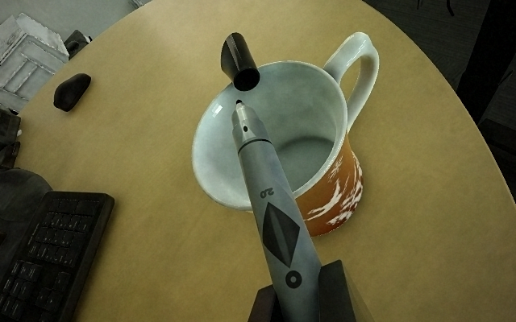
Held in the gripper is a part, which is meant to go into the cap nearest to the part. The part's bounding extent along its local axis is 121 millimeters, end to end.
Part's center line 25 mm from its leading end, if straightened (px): (251, 135)
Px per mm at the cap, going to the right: 1.7
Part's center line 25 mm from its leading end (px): (249, 132)
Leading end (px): (237, 98)
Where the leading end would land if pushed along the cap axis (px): (228, 74)
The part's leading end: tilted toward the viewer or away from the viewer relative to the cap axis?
Away
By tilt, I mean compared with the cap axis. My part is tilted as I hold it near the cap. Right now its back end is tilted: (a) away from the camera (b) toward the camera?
b
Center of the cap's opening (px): (247, 79)
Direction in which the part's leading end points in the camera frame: [-0.25, -0.76, 0.60]
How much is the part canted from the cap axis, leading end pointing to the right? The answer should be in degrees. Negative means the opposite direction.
1
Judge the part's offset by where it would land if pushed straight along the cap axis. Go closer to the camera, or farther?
Farther.
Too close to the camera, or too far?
Too close.
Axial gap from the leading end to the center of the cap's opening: 20.3 mm
